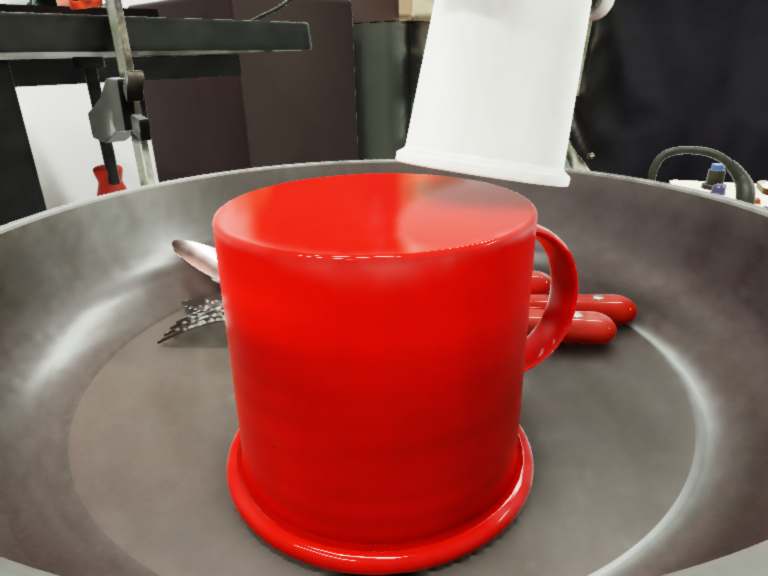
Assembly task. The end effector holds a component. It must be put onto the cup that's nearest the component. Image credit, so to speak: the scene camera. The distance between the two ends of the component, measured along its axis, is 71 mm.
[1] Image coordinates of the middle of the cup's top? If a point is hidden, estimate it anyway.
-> (375, 203)
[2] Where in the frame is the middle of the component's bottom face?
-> (480, 173)
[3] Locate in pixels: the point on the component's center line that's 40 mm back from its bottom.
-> (509, 13)
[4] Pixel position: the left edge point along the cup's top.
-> (221, 203)
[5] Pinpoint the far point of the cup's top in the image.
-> (386, 172)
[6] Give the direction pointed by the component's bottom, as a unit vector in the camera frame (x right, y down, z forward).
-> [-0.14, 0.96, 0.25]
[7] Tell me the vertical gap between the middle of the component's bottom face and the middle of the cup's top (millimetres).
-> 5.1 mm
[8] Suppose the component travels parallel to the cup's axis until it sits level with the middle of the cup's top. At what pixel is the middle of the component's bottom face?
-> (479, 191)
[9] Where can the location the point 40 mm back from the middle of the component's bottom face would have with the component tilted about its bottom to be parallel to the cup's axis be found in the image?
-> (487, 8)
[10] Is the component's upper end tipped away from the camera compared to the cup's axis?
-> yes
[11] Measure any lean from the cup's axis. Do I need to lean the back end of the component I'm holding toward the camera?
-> Yes.
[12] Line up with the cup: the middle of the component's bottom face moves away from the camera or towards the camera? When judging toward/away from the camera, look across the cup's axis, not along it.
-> towards
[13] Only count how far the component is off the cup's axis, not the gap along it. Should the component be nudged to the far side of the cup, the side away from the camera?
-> No
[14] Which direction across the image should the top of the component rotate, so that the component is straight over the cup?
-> Left
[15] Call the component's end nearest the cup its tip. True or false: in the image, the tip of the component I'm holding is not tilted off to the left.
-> False
